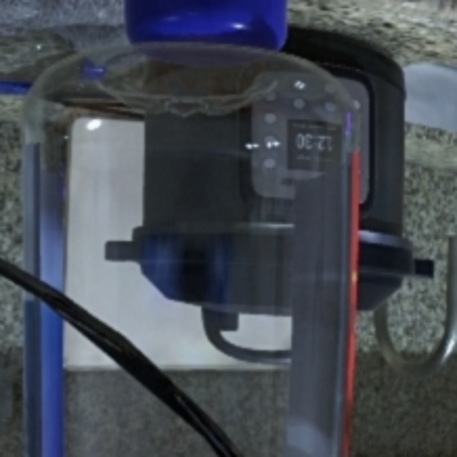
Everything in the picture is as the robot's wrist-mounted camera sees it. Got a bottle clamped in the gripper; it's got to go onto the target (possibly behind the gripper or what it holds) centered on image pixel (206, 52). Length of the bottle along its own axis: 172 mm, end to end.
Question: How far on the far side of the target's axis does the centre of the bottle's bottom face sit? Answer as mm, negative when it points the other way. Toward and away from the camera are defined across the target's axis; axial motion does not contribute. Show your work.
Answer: Leading end at (185, 73), target at (206, 52)
Gap along the axis ≈ 3.0 mm
Pushed straight on, it lands at (186, 59)
Its miss has a component of 7.8 px farther from the camera
Scale that way ≈ 1.37 px/mm
Offset = 7.8 / 1.37 = 5.7 mm
Final answer: +5.7

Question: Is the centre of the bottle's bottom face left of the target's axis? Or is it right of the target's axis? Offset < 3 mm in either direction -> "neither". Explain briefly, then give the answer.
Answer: Leading end at (185, 73), target at (206, 52)
Gap along the axis ≈ 3.0 mm
Pushed straight on, it lands at (186, 59)
Its miss has a component of 20.2 px left
Scale that way ≈ 5.22 px/mm
Offset = 20.2 / 5.22 = 3.9 mm
Final answer: Left
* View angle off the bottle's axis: 75 deg
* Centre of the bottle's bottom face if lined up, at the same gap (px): (206, 66)
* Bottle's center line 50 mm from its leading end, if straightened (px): (181, 323)
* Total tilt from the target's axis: 1 deg
